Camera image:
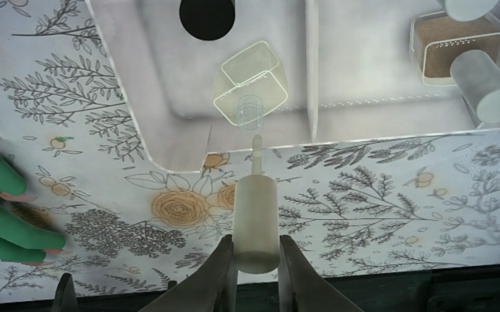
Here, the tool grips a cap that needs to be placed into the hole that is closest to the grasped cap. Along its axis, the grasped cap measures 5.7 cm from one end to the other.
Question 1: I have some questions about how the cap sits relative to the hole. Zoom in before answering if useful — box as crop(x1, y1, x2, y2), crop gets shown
crop(200, 90, 310, 200)
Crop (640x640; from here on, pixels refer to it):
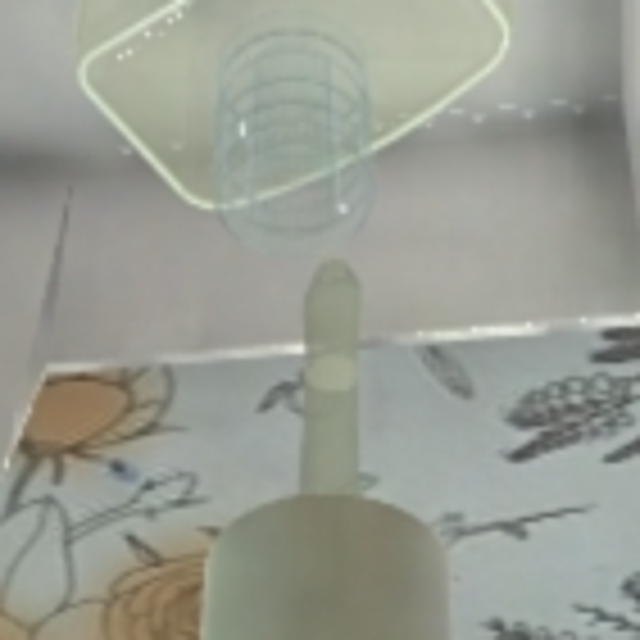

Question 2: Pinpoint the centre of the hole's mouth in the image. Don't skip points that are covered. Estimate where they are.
x=293, y=203

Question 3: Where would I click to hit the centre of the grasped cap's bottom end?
x=332, y=269

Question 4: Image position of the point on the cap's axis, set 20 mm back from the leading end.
x=329, y=486

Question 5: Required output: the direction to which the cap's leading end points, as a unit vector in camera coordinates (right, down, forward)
[0.02, -0.73, 0.68]

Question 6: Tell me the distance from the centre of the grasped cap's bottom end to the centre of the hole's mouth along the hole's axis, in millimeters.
4.0 mm

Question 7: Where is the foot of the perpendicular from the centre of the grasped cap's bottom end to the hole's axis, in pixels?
x=293, y=239

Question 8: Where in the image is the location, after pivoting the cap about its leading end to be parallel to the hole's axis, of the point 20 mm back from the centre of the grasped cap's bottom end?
x=337, y=475

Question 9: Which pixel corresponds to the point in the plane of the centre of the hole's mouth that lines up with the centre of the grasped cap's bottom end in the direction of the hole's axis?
x=331, y=232

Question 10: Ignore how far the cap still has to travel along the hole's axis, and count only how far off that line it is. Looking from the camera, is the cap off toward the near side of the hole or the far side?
Far side

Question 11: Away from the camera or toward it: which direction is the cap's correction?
Toward the camera.

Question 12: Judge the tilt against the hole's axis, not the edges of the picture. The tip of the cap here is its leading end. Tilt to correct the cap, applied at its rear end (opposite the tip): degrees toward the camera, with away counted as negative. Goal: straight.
3°

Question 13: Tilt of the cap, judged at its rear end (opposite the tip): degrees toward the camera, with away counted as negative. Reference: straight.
-3°
